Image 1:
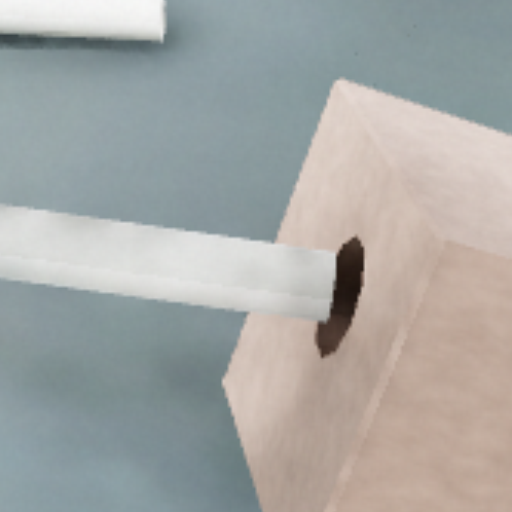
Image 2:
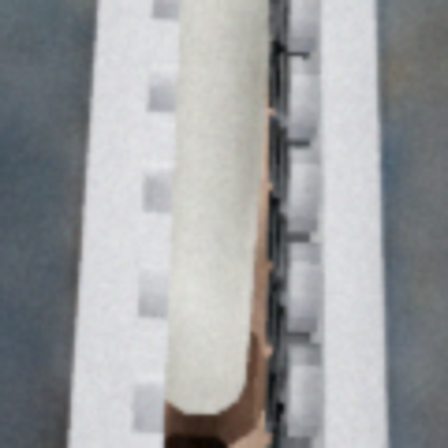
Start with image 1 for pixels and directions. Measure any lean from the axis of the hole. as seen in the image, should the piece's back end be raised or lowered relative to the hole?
it should be raised.

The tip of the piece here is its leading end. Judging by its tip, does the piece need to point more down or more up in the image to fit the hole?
down

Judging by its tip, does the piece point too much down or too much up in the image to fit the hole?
up

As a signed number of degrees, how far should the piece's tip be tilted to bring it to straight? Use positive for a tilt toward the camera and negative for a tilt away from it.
-14°

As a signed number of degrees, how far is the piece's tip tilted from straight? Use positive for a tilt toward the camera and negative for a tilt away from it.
+14°
